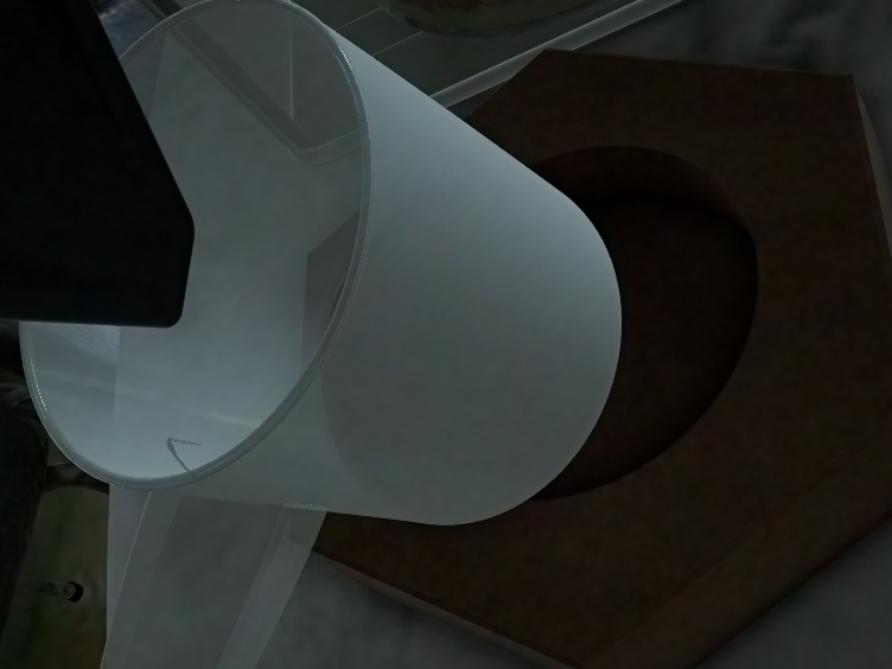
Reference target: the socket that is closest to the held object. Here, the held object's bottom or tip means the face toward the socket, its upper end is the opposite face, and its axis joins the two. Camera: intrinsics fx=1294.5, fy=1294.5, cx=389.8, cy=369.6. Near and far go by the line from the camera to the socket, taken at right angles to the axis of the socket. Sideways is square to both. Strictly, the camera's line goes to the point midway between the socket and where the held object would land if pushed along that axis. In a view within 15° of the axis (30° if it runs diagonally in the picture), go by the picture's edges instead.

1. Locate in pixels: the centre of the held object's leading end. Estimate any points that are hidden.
(464, 347)
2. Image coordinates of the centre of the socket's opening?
(558, 313)
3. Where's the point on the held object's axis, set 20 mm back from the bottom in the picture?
(364, 307)
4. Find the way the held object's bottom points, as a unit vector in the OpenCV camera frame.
[0.59, 0.20, 0.78]
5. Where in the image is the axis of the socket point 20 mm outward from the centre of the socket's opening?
(486, 228)
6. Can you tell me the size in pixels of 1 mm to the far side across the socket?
6.3
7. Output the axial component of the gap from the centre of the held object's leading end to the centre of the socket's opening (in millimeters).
6.2 mm
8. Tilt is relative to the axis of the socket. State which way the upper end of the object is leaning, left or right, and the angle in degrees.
Left, 12.9 degrees
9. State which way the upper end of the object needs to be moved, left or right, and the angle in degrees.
Right, 12.9 degrees
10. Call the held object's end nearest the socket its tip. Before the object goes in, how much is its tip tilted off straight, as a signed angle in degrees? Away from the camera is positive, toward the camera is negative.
+7.4°
